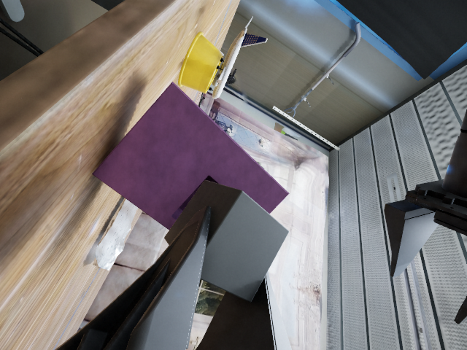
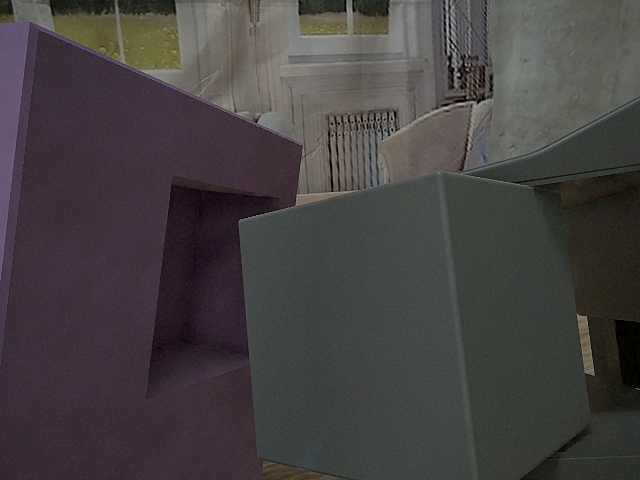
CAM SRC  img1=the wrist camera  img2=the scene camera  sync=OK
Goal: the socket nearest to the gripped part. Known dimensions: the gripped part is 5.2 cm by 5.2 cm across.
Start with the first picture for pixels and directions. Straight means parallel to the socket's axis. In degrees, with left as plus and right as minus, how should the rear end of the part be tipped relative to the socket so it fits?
+24°

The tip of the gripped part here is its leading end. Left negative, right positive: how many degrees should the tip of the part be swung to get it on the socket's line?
24°

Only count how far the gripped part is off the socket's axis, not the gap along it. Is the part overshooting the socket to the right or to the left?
left

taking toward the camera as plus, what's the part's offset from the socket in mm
+5 mm

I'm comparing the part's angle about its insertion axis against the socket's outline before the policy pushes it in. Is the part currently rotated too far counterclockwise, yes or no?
Yes.

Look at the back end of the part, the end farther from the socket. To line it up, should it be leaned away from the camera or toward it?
Away
